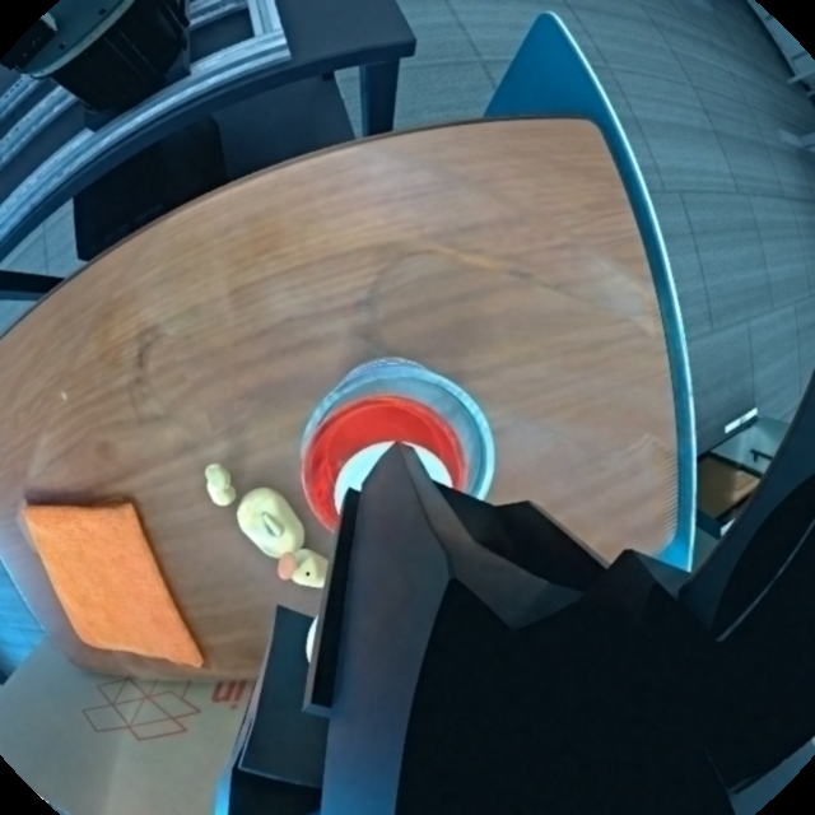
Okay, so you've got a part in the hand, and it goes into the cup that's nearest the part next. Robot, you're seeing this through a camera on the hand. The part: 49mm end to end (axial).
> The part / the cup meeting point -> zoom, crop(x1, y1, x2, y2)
crop(260, 320, 570, 630)
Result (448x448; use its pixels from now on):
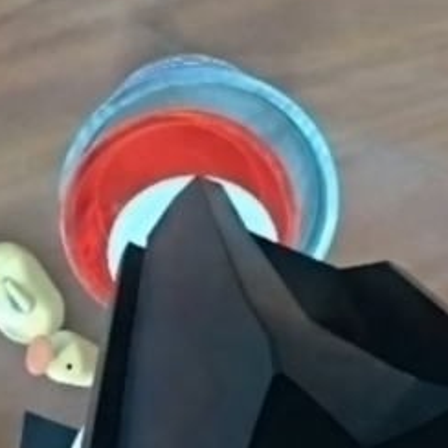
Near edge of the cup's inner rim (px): (171, 122)
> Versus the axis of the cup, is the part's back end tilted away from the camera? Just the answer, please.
Yes
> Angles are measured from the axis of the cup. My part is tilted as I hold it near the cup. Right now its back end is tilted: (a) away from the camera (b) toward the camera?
a
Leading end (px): (193, 252)
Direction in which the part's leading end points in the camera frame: [-0.08, -0.27, 0.96]
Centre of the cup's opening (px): (180, 231)
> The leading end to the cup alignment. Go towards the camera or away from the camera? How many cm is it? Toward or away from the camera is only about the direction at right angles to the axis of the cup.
Away, 0.1 cm
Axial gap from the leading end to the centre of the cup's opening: 1.2 cm
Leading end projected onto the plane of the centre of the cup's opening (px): (190, 227)
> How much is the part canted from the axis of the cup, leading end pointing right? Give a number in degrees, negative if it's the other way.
0
